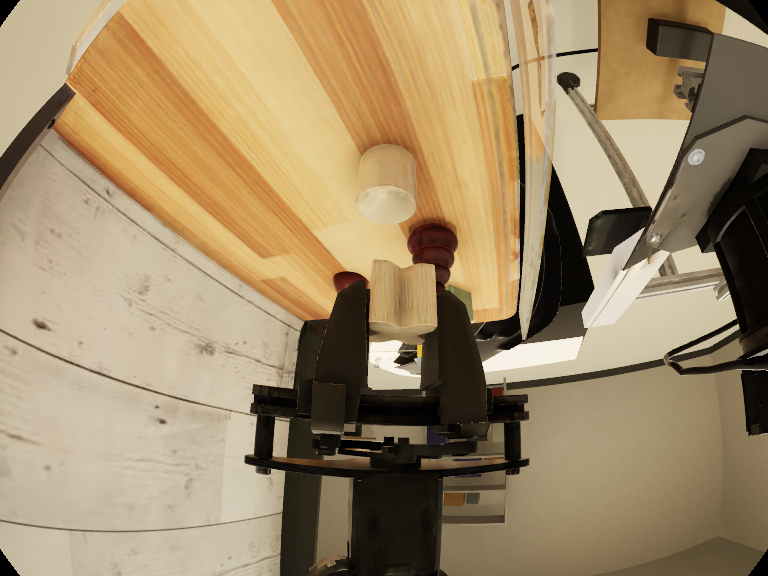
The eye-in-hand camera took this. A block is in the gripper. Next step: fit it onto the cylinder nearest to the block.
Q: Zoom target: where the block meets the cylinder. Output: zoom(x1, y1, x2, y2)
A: zoom(270, 150, 500, 380)
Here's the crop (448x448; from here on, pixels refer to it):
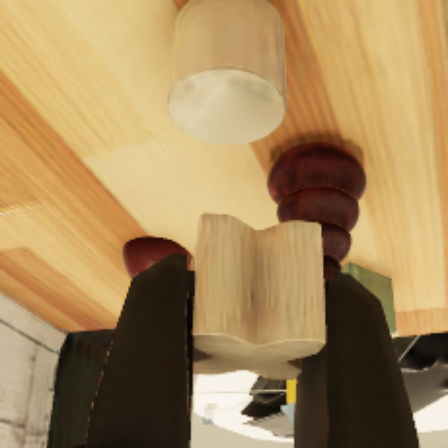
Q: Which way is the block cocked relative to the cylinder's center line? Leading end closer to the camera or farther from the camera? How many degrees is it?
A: 0°
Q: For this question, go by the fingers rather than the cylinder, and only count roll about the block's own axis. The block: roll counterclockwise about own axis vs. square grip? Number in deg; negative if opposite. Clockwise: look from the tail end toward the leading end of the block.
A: +1
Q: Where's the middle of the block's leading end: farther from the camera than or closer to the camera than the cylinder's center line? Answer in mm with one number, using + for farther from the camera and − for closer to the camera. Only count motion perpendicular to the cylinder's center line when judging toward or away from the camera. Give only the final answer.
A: 0.0
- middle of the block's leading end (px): [251, 247]
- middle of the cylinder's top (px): [226, 110]
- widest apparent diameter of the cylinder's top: 121 px
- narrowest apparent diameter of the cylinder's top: 78 px
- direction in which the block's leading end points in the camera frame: [0.03, -0.90, 0.44]
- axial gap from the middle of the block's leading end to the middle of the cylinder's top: 37.1 mm
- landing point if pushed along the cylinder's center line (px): [253, 111]
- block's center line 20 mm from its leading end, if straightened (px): [249, 338]
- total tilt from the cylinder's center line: 1°
